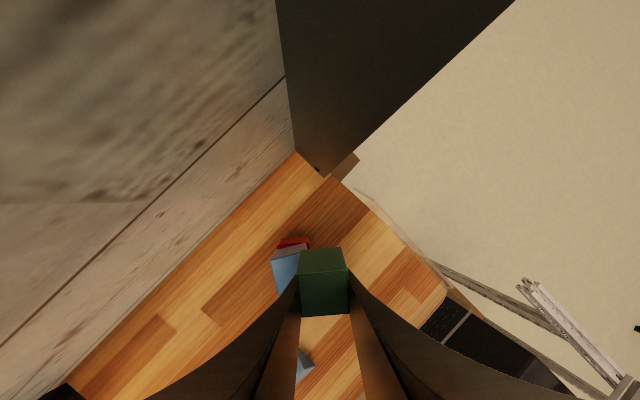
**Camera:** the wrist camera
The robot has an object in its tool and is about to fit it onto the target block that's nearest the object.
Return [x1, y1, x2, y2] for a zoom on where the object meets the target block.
[250, 170, 410, 330]
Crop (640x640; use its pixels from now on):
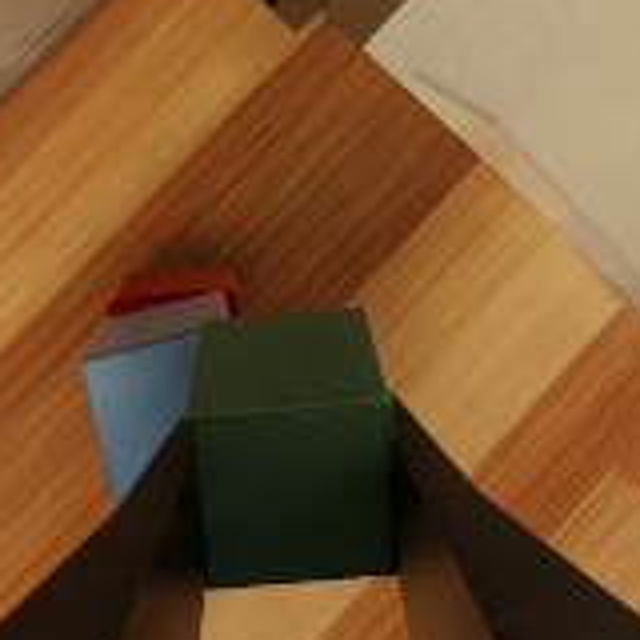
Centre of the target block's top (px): (169, 415)
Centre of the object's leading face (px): (289, 384)
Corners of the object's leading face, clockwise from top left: (199, 317), (366, 303), (374, 449), (215, 462)
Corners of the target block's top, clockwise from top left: (76, 360), (226, 322), (259, 468), (111, 508)
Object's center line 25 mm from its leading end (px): (294, 481)
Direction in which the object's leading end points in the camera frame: [-0.02, -0.22, 0.98]
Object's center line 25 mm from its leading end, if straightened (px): (307, 445)
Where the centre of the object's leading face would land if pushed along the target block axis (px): (282, 361)
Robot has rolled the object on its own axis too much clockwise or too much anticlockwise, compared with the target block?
clockwise
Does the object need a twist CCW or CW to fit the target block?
It needs a 7.6° twist CCW.
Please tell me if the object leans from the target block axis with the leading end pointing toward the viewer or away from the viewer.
Toward
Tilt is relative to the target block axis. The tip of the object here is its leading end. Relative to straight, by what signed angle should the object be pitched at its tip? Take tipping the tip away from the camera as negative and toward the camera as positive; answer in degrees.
-12.2°
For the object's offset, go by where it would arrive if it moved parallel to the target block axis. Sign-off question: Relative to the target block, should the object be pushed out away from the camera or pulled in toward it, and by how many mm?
Out away from the camera, 8 mm
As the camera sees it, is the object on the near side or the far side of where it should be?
the near side
